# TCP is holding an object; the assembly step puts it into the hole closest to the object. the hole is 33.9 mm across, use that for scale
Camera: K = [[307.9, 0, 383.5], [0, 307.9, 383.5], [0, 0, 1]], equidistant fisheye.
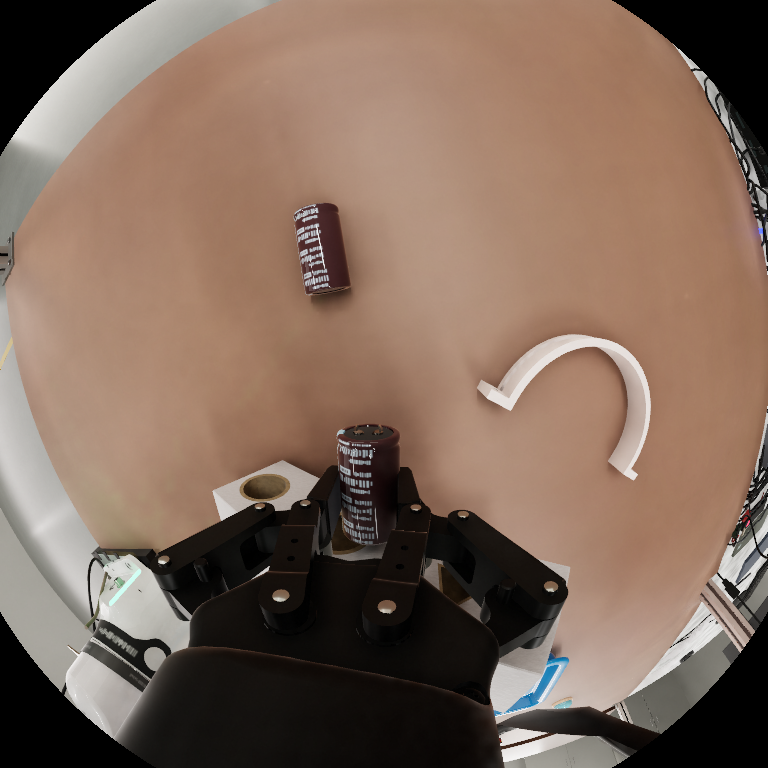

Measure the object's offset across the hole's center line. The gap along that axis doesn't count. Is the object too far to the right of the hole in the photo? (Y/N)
Y
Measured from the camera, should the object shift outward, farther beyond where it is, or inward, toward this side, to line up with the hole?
Outward
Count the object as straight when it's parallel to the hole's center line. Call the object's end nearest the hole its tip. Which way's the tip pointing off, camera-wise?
Toward the camera.
